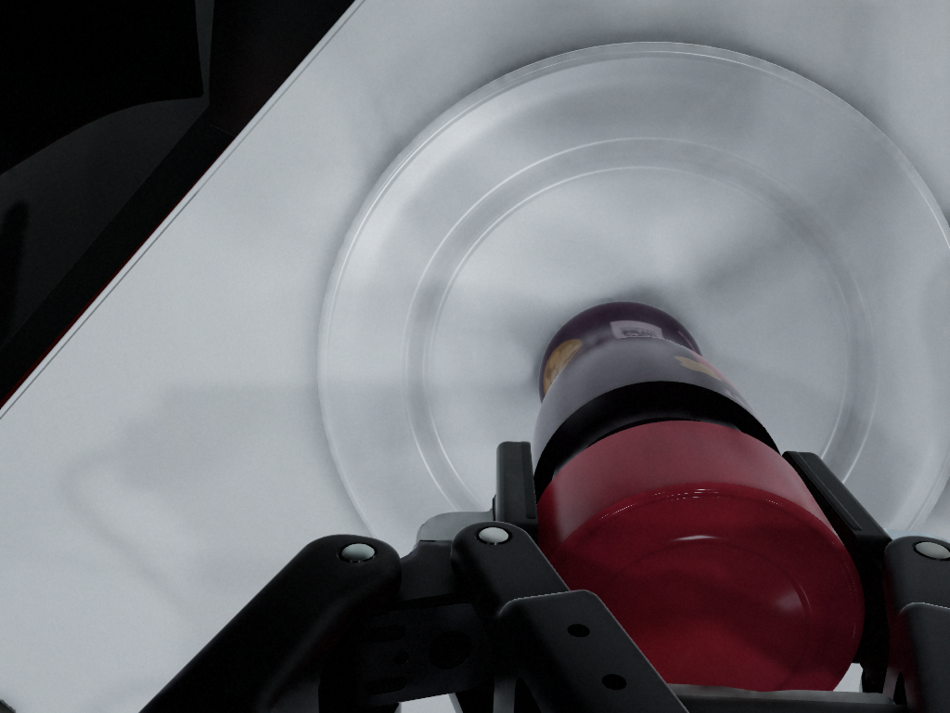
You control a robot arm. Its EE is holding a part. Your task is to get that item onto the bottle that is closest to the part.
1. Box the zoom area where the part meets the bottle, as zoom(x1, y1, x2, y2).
zoom(430, 293, 850, 713)
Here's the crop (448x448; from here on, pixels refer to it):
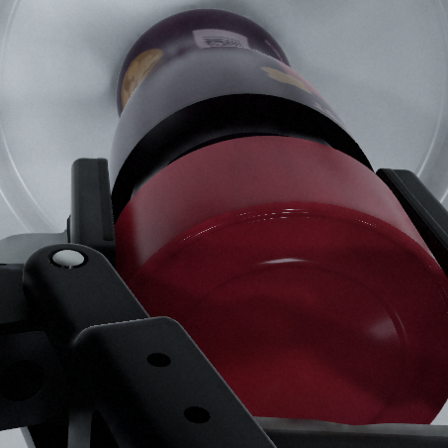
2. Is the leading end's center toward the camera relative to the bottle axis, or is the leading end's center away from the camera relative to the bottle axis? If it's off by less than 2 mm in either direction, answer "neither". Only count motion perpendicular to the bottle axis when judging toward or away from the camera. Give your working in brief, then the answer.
Leading end at (256, 273), bottle at (252, 252)
Gap along the axis ≈ 6.3 mm
Pushed straight on, it lands at (251, 257)
Its miss has a component of 4.6 px away from the camera
Scale that way ≈ 5.56 px/mm
Offset = 4.6 / 5.56 = 0.8 mm
Answer: neither
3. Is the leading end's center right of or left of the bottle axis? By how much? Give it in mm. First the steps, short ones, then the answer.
Leading end at (256, 273), bottle at (252, 252)
Gap along the axis ≈ 6.3 mm
Pushed straight on, it lands at (251, 257)
Its miss has a component of 1.8 px left
Scale that way ≈ 6.02 px/mm
Offset = 1.8 / 6.02 = 0.3 mm
Answer: 0.3 mm left
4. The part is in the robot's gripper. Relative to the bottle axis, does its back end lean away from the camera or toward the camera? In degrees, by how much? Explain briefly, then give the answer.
If it were straight, the part would be seen about 26° from end-on
It's seen about 35° from end-on
Its back end leans 35 - 26 = 9° away from the camera, so its leading end points toward the camera
Answer: 9 degrees away
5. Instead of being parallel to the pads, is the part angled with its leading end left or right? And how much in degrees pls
0 degrees
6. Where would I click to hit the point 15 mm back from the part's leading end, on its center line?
(274, 332)
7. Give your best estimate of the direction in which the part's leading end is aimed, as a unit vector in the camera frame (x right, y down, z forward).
[0.04, -0.37, 0.93]
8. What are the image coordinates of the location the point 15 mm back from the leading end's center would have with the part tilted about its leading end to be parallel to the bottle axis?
(270, 319)
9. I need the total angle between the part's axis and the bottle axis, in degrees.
9
